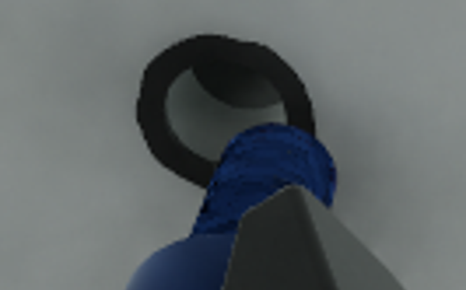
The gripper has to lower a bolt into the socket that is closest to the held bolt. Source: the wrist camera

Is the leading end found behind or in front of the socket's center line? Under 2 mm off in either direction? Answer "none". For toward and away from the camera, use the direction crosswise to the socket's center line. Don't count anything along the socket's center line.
none
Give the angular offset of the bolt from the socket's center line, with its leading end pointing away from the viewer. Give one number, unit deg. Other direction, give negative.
1.5
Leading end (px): (278, 173)
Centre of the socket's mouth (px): (224, 116)
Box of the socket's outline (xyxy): [164, 61, 285, 170]
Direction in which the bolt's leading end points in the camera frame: [0.16, -0.43, 0.89]
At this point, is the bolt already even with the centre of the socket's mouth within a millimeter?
No
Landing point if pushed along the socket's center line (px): (287, 143)
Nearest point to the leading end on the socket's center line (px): (213, 145)
